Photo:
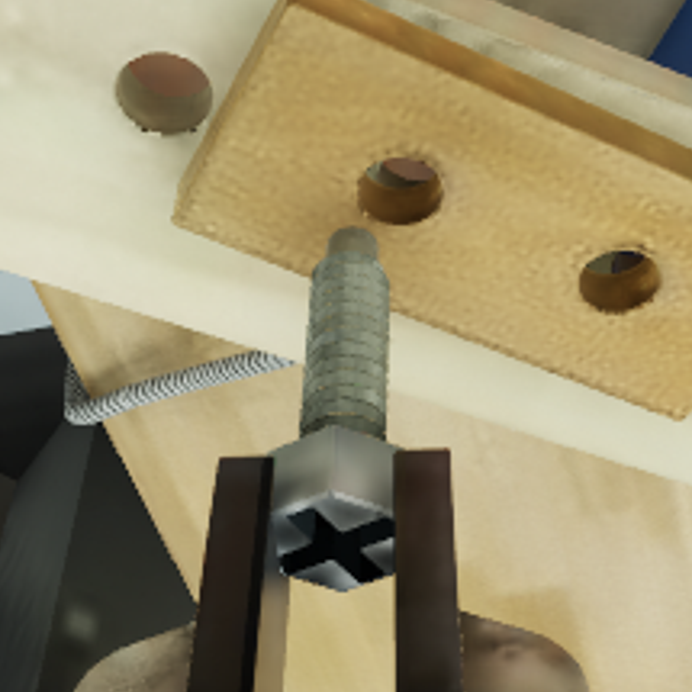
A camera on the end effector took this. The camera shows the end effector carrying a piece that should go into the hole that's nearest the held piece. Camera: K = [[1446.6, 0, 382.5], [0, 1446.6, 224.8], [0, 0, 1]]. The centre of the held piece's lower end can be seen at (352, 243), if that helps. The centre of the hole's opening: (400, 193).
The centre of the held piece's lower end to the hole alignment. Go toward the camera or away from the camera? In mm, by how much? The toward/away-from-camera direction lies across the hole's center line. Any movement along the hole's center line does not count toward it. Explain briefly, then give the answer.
Leading end at (352, 243), hole at (400, 193)
Gap along the axis ≈ 4.5 mm
Pushed straight in, it lands at (353, 224)
Its miss has a component of 31.6 px away from the camera
Scale that way ≈ 5.49 px/mm
Offset = 31.6 / 5.49 = 5.8 mm
Answer: toward, 5.8 mm
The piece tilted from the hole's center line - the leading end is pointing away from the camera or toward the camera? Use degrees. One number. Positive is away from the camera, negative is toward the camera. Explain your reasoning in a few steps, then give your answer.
Leading end at (352, 243)
50 mm back along its center line: (337, 537)
If it were straight, that would be at (340, 522)
The difference has a component of 15.9 px away from the camera
At about 5.59 px/mm, that's 15.9 / 5.59 = 2.8 mm
Its rear end leans asin(2.8 / 50) = 3° that way, so its leading end points toward the camera
Answer: -3
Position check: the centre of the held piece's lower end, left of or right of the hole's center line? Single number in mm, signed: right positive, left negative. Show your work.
Leading end at (352, 243), hole at (400, 193)
Gap along the axis ≈ 4.5 mm
Pushed straight in, it lands at (353, 224)
Its miss has a component of 46.0 px left
Scale that way ≈ 7.0 px/mm
Offset = 46.0 / 7.0 = 6.6 mm
Answer: -6.6
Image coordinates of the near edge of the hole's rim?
(401, 158)
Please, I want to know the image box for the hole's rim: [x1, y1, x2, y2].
[357, 158, 443, 227]
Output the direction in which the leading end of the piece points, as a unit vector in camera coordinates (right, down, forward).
[0.02, -0.67, 0.74]
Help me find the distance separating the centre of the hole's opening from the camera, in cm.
20.5 cm
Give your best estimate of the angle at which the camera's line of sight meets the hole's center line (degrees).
38°
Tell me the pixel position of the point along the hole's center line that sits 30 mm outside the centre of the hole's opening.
(399, 340)
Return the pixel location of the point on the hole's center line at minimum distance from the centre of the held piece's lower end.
(400, 213)
